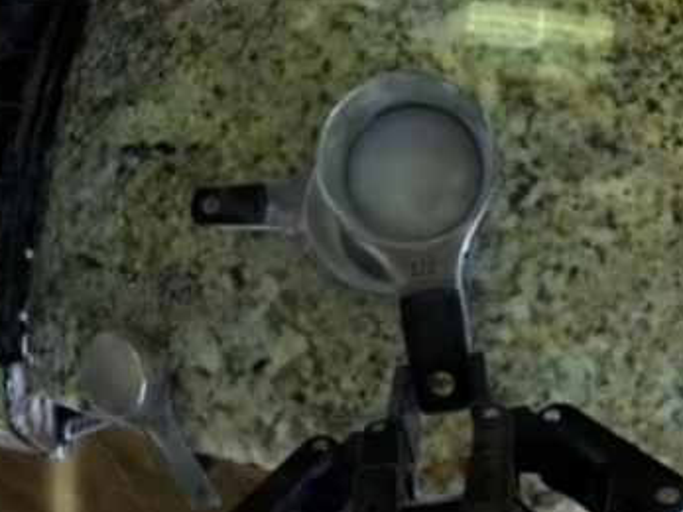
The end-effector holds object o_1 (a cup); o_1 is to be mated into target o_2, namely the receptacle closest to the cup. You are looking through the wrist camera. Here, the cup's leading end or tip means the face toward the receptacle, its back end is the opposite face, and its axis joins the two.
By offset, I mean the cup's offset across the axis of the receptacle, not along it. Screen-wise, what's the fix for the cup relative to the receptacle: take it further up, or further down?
Take it further down on the screen.
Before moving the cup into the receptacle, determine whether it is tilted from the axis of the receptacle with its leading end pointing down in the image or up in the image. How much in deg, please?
up, 3°
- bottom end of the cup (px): [413, 171]
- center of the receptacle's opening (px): [391, 203]
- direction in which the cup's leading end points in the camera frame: [0.04, 0.02, 1.00]
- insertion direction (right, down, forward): [0.06, 0.08, 0.99]
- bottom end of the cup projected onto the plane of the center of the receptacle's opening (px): [416, 176]
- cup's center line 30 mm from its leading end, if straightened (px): [404, 155]
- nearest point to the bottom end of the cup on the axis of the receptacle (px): [387, 199]
